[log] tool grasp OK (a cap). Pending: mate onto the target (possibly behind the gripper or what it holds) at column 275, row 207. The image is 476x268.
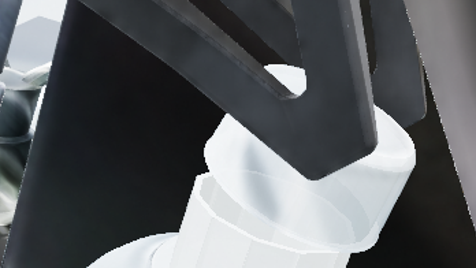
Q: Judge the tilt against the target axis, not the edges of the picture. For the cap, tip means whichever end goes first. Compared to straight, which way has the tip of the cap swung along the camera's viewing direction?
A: Away from the camera
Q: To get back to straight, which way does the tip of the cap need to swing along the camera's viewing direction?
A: Toward the camera
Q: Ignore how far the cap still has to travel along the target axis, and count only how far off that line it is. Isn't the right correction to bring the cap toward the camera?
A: Yes
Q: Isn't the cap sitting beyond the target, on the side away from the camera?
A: Yes
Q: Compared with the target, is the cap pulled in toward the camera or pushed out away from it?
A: Pushed out
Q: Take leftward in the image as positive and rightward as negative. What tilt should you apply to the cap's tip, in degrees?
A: -9°
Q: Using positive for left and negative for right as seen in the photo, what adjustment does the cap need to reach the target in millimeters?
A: +2.3 mm
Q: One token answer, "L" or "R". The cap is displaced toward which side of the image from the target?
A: R
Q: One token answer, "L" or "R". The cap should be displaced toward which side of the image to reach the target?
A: L
